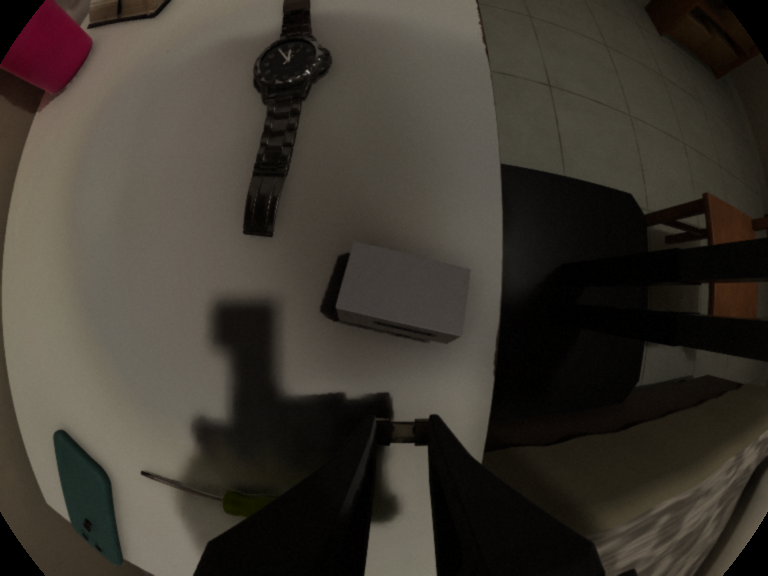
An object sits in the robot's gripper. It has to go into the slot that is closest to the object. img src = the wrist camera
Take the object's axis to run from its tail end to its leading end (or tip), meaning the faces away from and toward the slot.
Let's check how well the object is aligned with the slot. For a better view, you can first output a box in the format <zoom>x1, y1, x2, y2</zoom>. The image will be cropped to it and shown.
<zoom>350, 290, 520, 460</zoom>
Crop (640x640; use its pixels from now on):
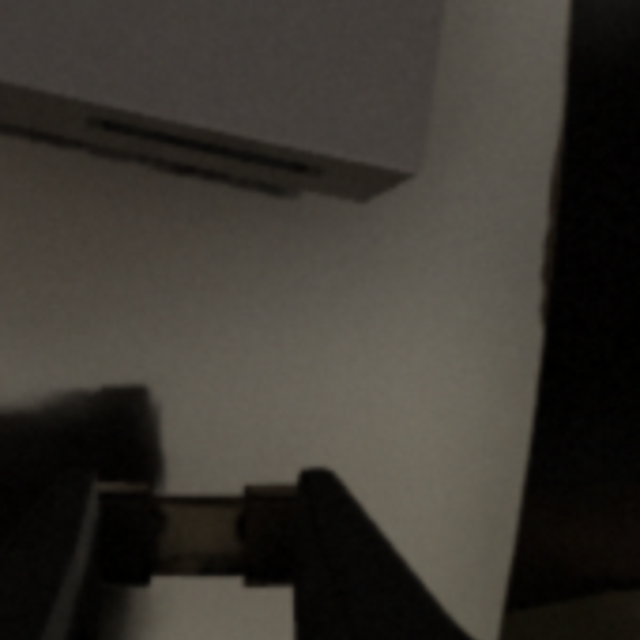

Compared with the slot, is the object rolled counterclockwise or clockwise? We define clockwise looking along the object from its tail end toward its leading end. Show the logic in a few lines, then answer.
Across its leading end, its midline runs from (95, 483) to (300, 484)
Matched to the slot, that would run from (95, 482) to (298, 485)
So it's rolled about 8° counterclockwise
Answer: Counterclockwise

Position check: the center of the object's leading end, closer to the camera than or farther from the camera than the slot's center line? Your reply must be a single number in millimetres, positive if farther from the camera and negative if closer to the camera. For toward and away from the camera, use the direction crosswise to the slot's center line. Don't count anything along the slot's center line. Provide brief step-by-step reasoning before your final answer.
Leading end at (198, 485), slot at (205, 147)
Gap along the axis ≈ 33.8 mm
Pushed straight in, it lands at (263, 164)
Its miss has a component of 6.1 px farther from the camera
Scale that way ≈ 2.07 px/mm
Offset = 6.1 / 2.07 = 2.9 mm
Answer: 2.9

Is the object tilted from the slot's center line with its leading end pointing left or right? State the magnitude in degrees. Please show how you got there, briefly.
Leading end at (198, 485)
10 mm back along its center line: (196, 582)
If it were straight, that would be at (177, 579)
The difference has a component of 19.4 px right
At about 10.1 px/mm, that's 19.4 / 10.1 = 1.9 mm
Its tail end leans asin(1.9 / 10) = 11° that way, so its leading end points left
Answer: 11° left

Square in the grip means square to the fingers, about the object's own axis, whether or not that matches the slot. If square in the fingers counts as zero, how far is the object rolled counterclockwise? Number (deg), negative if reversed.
-1

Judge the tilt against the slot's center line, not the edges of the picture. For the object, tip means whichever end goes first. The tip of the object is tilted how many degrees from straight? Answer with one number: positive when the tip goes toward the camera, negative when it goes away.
-9°
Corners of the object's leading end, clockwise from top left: (94, 482), (302, 482), (299, 485), (96, 484)
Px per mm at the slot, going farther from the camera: 2.1
